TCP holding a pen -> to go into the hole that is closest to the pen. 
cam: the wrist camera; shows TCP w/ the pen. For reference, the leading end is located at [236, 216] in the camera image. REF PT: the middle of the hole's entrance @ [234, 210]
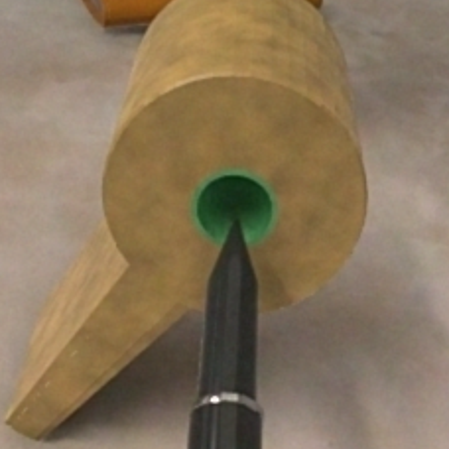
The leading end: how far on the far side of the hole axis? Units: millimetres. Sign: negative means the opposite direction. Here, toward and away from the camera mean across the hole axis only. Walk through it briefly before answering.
Leading end at [236, 216], hole at [234, 210]
Gap along the axis ≈ 4.6 mm
Pushed straight in, it lands at [237, 202]
Its miss has a component of 8.1 px nearer to the camera
Scale that way ≈ 5.26 px/mm
Offset = 8.1 / 5.26 = 1.5 mm
Answer: -1.5

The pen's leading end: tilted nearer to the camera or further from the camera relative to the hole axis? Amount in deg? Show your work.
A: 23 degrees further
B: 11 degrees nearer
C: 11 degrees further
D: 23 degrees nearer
If it were straight, the pen would be seen about 31° from end-on
It's seen about 42° from end-on
Its rear end leans 42 - 31 = 11° further from the camera, so its leading end points nearer to the camera
Answer: B
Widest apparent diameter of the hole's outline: 76 px
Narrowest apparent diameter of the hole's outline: 69 px
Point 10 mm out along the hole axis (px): [232, 242]
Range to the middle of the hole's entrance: 14.2 cm
